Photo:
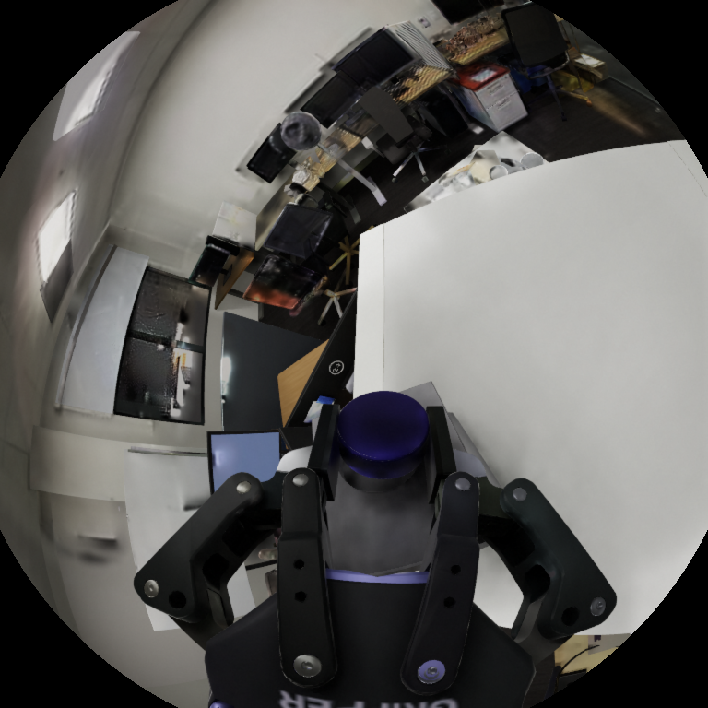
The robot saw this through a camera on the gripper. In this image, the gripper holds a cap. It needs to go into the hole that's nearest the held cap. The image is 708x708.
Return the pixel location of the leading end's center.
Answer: (382, 442)
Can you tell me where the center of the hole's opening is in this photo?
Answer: (378, 453)
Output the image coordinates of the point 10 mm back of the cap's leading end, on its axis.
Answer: (383, 429)
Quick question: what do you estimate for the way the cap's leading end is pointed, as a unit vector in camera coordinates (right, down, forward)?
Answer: [0.06, 0.81, 0.59]
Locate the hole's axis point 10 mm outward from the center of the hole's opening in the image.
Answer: (373, 443)
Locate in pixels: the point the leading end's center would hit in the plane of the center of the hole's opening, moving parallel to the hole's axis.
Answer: (386, 451)
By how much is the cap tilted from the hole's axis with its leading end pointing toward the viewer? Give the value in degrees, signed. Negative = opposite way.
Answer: 1
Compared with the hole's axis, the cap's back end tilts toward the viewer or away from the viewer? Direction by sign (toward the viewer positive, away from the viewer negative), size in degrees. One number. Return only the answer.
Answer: -1
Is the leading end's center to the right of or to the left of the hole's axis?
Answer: Right
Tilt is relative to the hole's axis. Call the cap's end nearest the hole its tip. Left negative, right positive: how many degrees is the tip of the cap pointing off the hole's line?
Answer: -13°
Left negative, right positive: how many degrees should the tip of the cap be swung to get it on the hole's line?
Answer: 13°
